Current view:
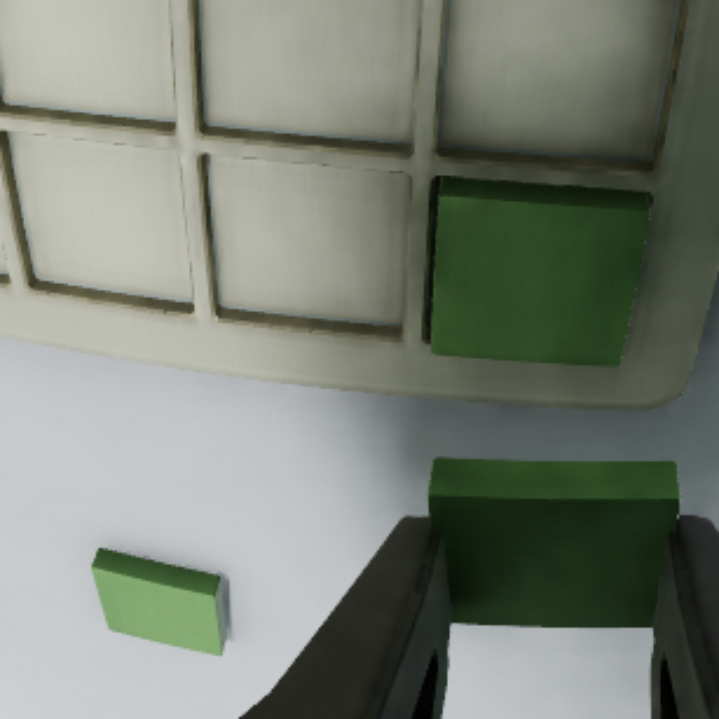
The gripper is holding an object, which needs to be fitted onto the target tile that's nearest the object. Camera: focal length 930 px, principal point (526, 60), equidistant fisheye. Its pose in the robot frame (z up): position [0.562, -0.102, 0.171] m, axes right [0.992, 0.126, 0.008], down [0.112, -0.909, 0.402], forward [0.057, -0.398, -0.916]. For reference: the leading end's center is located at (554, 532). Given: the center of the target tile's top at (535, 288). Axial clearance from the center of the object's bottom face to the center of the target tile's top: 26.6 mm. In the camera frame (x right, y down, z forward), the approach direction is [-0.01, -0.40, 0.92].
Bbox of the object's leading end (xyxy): [432, 455, 677, 592]
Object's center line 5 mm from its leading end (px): (553, 567)
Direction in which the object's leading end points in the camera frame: [0.05, -0.40, 0.91]
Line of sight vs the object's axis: 53°
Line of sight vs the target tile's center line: 38°
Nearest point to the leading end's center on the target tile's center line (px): (539, 447)
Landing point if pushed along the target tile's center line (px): (548, 373)
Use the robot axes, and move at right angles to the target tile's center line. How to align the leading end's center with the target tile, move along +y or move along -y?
+y
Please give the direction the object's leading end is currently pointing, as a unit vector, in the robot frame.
[0.05, 0.01, -1.00]
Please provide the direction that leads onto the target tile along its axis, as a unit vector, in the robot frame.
[0.00, 0.00, -1.00]
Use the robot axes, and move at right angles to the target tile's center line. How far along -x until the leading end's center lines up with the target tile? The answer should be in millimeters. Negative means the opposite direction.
3.6
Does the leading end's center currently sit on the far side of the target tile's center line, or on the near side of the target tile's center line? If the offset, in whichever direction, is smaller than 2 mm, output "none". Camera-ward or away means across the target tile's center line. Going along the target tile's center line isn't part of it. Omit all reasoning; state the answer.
Far side
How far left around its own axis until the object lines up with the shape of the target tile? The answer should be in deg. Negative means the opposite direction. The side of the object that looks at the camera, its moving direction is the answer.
-6
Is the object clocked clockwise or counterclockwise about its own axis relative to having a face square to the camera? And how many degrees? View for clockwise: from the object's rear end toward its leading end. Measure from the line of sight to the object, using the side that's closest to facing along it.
Counterclockwise, 1°
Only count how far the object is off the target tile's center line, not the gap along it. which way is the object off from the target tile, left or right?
right
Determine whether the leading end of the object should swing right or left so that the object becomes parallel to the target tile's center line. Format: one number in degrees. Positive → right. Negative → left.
-3
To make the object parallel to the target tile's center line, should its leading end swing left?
Yes
